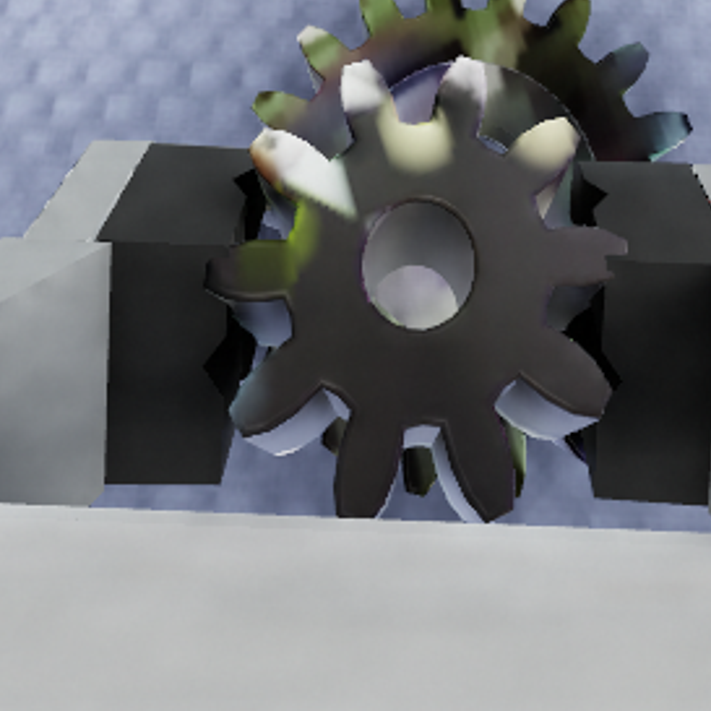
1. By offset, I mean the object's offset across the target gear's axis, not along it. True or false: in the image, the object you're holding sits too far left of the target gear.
True
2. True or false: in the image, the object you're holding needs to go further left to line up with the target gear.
False
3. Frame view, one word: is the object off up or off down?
down
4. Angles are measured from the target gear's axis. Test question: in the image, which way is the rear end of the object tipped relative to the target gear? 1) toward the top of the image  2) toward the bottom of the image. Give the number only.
1
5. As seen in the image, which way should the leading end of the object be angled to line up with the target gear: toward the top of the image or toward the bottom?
top
